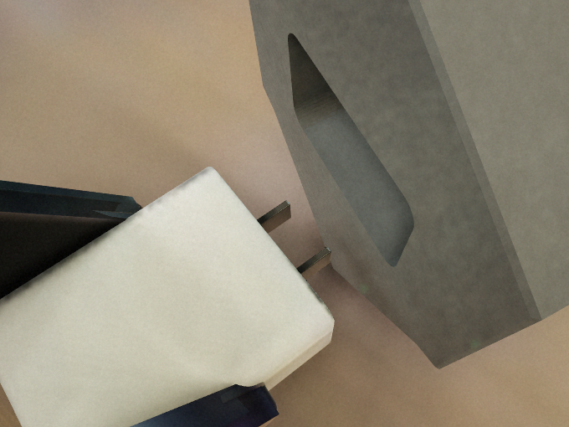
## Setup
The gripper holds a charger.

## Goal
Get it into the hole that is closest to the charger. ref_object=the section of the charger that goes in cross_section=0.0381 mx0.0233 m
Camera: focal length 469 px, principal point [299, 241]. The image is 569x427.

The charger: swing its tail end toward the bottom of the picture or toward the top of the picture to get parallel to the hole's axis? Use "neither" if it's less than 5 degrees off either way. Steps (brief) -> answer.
Leading end at [308, 231]
50 mm back along its center line: [84, 391]
If it were straight, that would be at [69, 349]
The difference has a component of 41.1 px toward the bottom of the picture
At about 5.53 px/mm, that's 41.1 / 5.53 = 7.4 mm
Its tail end leans asin(7.4 / 50) = 9° that way, so its leading end points toward the top of the picture
So: Up
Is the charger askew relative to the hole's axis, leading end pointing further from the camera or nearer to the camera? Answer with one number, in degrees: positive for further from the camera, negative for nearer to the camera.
+6
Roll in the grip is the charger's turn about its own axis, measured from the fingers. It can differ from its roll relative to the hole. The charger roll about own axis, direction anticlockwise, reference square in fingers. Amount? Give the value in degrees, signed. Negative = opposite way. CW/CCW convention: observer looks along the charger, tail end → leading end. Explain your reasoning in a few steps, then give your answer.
Across its leading end, its midline runs from [287, 206] to [331, 257]
Square in the fingers, that would run from [287, 206] to [331, 256]
So it's rolled about 2° clockwise
So: -2
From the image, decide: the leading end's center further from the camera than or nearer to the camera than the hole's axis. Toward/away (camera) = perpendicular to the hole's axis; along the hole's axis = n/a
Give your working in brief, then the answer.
Leading end at [308, 231], hole at [342, 154]
Gap along the axis ≈ 8.5 mm
Pushed straight in, it lands at [346, 212]
Its miss has a component of 21.4 px further from the camera
Scale that way ≈ 1.46 px/mm
Offset = 21.4 / 1.46 = 14.7 mm
So: Further
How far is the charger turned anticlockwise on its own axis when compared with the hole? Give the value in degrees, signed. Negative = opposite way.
+1
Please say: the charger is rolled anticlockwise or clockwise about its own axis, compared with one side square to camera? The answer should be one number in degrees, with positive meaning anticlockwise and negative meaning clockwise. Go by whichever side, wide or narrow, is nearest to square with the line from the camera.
+20
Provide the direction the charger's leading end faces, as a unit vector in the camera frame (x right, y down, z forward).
[0.79, -0.57, 0.23]
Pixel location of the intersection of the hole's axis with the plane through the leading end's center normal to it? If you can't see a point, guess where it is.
[297, 176]
